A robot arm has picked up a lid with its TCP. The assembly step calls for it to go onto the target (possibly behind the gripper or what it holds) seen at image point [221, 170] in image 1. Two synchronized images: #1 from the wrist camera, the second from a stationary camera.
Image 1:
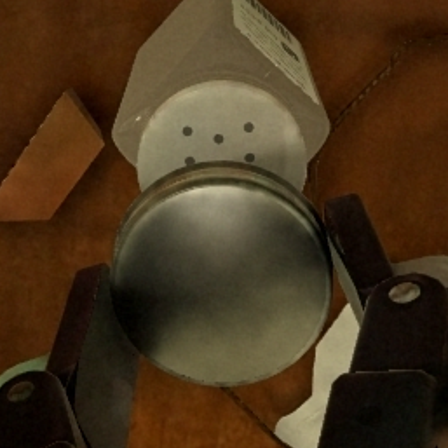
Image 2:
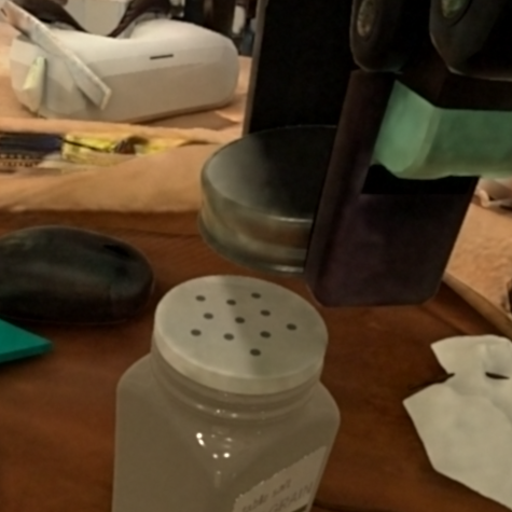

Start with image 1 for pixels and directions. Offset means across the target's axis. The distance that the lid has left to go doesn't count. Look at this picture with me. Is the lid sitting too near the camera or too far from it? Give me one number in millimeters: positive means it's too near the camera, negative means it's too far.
-10 mm
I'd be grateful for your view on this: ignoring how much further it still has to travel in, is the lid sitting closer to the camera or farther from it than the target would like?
farther
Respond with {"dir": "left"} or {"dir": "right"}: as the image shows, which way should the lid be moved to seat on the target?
{"dir": "right"}
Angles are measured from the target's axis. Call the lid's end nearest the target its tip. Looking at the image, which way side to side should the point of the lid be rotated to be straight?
Left
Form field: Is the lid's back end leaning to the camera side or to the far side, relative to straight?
The back end leans 8.3° to the camera side.
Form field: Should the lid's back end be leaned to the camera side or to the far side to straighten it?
The back end should be leaned 8.3° to the far side.
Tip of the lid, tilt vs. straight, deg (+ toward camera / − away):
-8.3°
